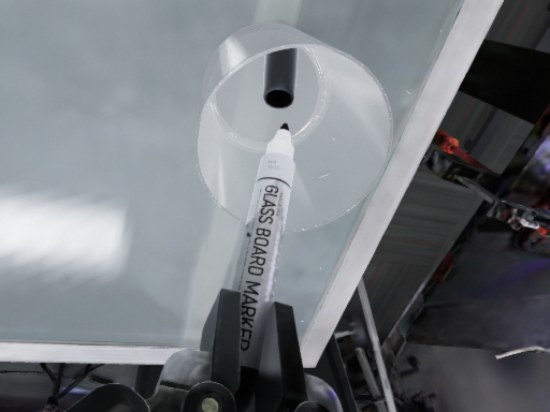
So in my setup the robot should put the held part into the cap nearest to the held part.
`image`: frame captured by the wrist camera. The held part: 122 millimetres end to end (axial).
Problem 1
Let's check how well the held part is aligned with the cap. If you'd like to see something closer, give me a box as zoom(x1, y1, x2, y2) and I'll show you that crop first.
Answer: zoom(220, 50, 350, 180)
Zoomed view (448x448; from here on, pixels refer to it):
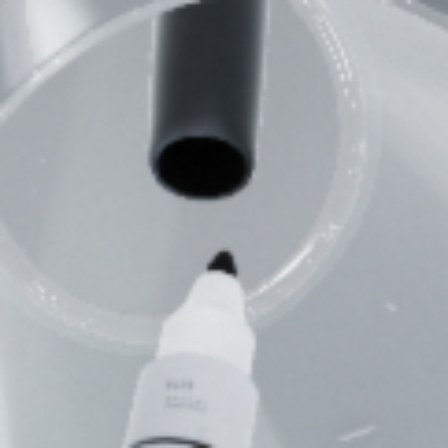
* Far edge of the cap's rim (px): (200,197)
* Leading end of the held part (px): (225,252)
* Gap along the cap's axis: 16.7 mm

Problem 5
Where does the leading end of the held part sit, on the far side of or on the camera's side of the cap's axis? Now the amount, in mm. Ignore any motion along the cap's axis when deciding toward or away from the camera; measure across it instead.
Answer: Camera's side, 2.4 mm
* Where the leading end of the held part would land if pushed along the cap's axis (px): (230,158)

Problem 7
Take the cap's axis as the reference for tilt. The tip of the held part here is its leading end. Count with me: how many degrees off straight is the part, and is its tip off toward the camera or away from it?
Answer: 6.4 degrees, away from the camera.

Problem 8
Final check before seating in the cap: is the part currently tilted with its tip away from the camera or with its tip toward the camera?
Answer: It is tilted with its tip 6.4° away from the camera.
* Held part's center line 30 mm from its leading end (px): (190,426)
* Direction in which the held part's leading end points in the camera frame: [0.16, -0.86, 0.49]
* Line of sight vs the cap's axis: 50.2°
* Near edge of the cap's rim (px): (203,135)

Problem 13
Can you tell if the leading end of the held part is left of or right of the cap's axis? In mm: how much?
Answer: Right, 4.1 mm
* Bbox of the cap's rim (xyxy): [156, 135, 247, 196]
